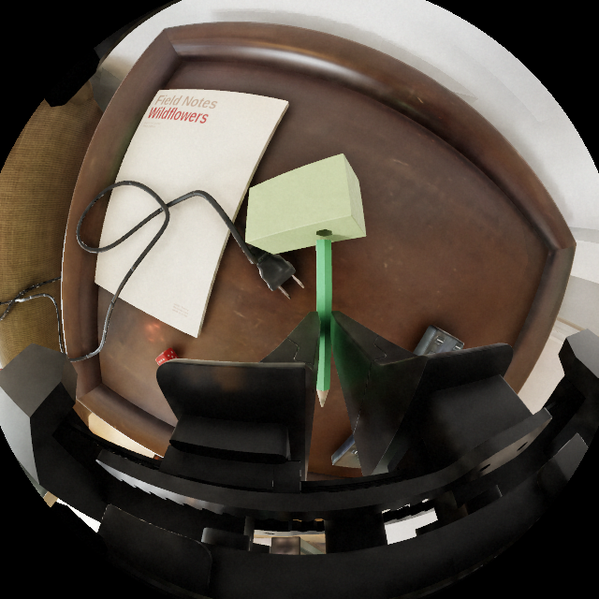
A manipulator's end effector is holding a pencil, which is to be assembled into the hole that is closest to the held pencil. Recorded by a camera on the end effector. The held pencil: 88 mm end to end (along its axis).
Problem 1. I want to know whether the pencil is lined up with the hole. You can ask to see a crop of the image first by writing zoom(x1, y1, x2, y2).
zoom(270, 210, 380, 320)
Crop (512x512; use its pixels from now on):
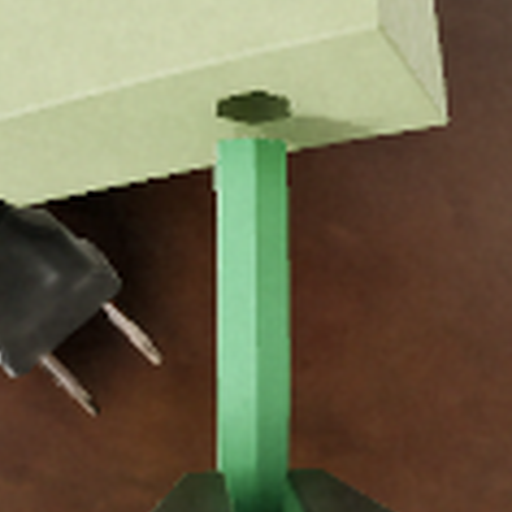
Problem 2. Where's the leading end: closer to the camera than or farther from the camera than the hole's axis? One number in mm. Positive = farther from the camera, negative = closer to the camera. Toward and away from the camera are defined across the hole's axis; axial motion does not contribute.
3.3
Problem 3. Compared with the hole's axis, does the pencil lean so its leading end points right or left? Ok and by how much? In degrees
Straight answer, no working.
1° right
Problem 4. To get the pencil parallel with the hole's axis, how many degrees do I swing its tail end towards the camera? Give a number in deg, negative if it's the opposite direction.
14
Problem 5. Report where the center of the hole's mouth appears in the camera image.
[254, 108]
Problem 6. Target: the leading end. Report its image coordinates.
[250, 142]
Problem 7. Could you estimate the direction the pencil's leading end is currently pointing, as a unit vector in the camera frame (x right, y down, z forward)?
[-0.01, -0.99, -0.12]
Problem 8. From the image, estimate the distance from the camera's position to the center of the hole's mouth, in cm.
10.5 cm
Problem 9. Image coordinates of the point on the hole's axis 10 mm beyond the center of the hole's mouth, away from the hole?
[259, 201]
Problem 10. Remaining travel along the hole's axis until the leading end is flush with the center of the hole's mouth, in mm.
2.4 mm
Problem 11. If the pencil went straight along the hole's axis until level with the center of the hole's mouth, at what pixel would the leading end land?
[249, 121]
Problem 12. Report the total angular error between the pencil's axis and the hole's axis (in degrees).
14
